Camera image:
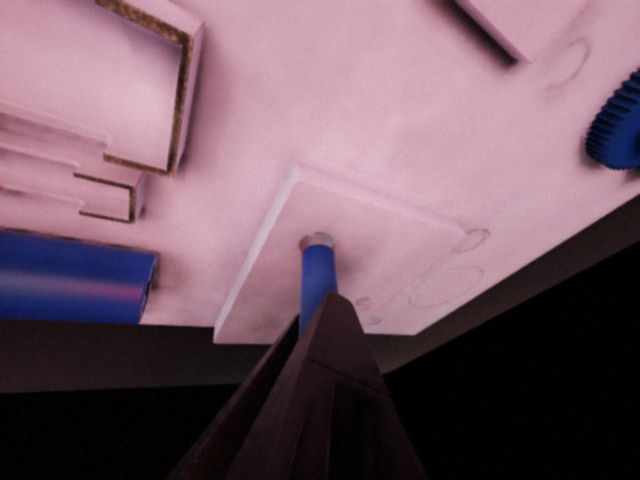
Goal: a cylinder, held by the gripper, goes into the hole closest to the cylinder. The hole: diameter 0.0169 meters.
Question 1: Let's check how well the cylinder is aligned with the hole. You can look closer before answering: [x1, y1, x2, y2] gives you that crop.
[260, 210, 380, 330]
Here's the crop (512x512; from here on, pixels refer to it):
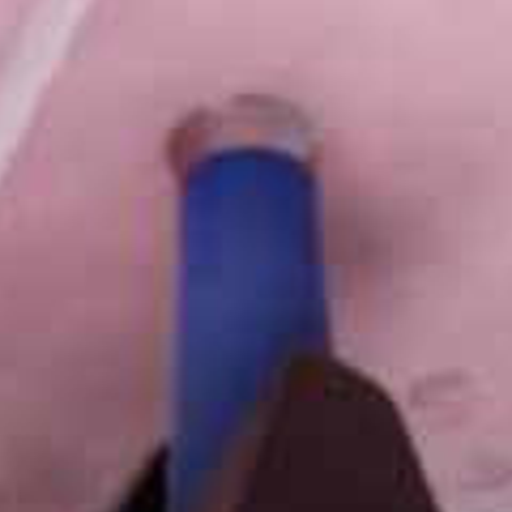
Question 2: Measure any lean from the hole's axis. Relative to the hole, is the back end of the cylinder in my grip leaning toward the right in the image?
No
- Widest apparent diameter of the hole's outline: 148 px
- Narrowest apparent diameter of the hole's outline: 95 px
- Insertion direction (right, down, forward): [-0.18, -0.73, 0.66]
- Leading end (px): (249, 193)
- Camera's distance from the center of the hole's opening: 12.5 cm
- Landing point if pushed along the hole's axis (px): (238, 144)
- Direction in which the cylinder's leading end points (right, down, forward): [-0.03, -0.70, 0.71]
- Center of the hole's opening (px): (239, 146)
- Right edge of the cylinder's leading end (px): (320, 185)
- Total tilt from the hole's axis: 10°
